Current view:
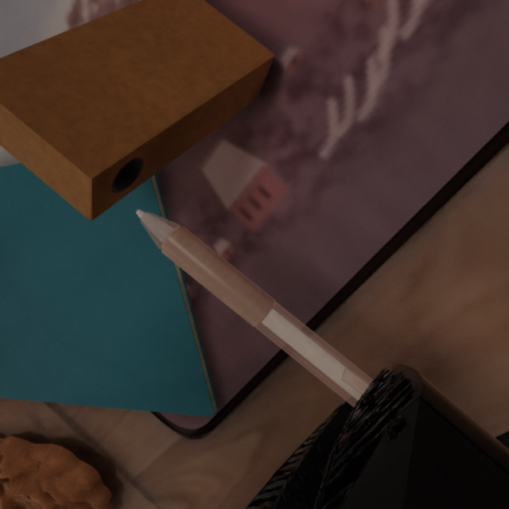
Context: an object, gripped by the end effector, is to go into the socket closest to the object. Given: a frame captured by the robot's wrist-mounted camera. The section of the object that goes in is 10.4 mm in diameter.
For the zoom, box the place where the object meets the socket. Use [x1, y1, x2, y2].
[40, 130, 230, 320]
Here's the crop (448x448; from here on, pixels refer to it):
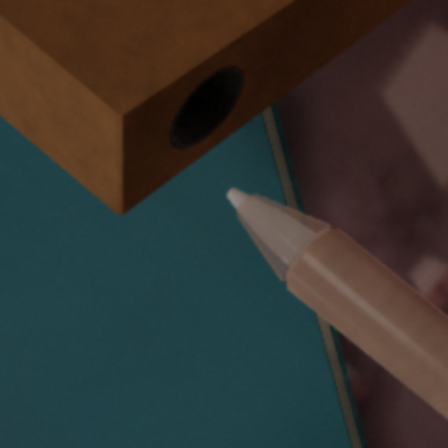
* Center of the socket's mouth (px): (207, 108)
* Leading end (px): (230, 191)
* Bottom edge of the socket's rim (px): (177, 143)
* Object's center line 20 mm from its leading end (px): (347, 285)
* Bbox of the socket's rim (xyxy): [173, 71, 240, 144]
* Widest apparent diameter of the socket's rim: 91 px
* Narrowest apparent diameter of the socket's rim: 38 px
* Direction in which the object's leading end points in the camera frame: [-0.78, -0.62, 0.07]
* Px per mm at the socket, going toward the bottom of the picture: 7.9
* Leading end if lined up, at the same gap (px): (247, 141)
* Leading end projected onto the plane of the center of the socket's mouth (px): (192, 160)

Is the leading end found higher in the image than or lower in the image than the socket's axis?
Lower

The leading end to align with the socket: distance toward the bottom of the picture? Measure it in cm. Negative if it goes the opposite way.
-0.64

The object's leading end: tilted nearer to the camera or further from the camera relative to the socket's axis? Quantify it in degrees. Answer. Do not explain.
Nearer, 1°

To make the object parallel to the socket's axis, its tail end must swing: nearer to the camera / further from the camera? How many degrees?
Nearer, 1°

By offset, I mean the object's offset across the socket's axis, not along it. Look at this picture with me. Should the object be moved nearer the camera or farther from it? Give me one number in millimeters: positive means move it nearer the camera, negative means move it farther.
+7.1 mm
